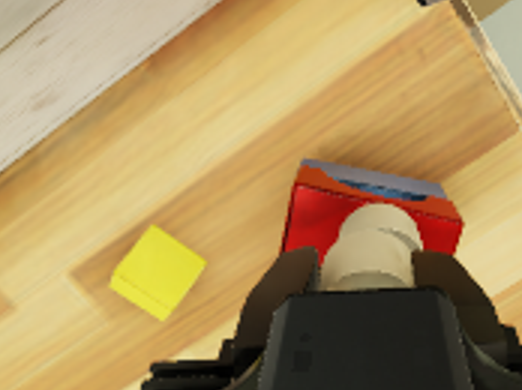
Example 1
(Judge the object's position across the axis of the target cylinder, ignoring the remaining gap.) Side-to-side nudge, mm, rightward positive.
3.6 mm
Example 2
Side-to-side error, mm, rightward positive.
-3.6 mm
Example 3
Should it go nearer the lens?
No
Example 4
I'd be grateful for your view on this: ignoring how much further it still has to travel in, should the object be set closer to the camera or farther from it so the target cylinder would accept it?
farther
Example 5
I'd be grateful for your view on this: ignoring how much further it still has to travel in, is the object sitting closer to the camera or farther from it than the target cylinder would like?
closer
